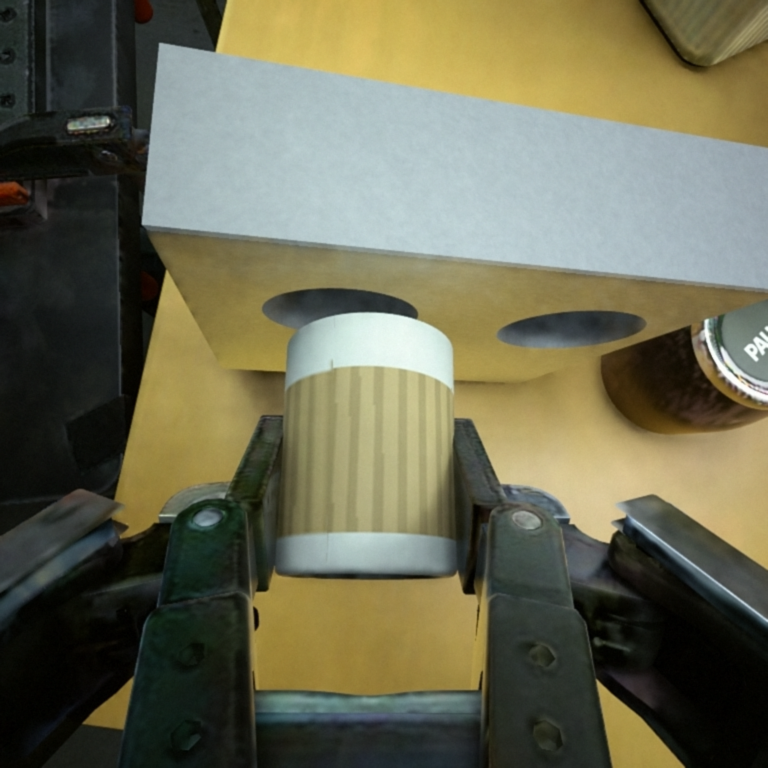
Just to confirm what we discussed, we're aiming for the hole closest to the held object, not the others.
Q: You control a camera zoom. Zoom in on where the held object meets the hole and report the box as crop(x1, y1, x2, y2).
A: crop(140, 190, 610, 660)
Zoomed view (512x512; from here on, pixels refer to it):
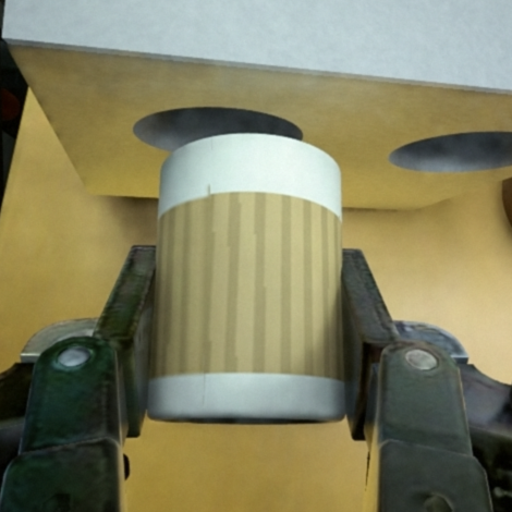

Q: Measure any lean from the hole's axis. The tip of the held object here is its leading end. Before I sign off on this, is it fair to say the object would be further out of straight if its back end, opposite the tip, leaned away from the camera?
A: No

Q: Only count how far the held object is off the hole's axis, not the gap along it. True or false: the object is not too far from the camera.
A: True

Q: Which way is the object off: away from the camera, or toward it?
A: toward

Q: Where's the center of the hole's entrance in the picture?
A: (219, 136)

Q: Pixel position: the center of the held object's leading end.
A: (250, 179)

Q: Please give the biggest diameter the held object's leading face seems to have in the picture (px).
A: 180 px

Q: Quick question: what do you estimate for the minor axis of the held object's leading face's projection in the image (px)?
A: 81 px

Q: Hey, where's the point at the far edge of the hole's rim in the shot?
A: (220, 158)

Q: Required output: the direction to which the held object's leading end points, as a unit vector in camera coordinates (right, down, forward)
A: [0.01, -0.92, 0.39]

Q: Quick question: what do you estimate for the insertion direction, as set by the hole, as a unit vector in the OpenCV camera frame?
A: [0.01, -0.99, 0.16]

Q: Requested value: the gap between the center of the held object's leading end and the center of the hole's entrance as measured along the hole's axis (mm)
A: 13.9 mm

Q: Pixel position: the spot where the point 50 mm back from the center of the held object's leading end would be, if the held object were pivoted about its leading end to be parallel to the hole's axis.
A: (247, 397)

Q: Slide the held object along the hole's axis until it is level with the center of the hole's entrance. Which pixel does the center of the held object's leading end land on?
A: (251, 123)

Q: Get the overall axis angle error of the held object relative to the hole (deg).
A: 13.6°
